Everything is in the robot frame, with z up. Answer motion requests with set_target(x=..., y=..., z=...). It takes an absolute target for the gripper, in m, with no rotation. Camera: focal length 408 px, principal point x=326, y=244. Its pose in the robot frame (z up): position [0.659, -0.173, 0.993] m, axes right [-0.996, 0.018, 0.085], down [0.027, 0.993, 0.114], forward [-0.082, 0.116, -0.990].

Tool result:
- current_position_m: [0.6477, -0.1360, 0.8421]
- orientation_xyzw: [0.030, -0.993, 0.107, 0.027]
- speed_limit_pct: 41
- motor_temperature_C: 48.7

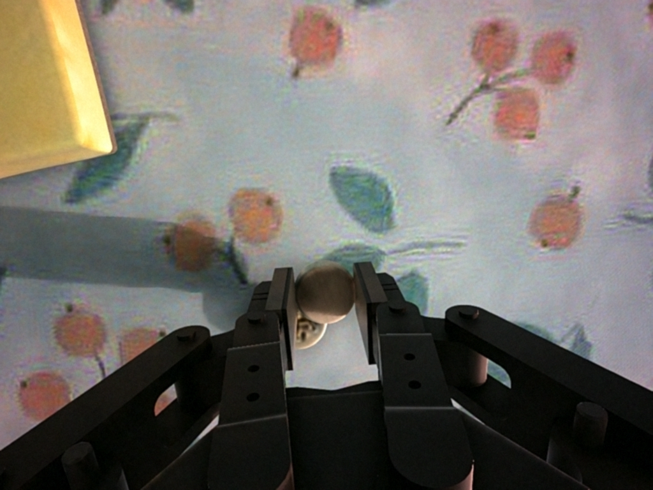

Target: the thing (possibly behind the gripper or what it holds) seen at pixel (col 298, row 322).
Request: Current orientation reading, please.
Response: [0.030, -0.993, 0.107, 0.027]
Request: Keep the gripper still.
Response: set_target(x=0.6477, y=-0.1360, z=0.8421)
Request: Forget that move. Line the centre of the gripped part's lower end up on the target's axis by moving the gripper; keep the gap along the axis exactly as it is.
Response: set_target(x=0.6587, y=-0.1210, z=0.8421)
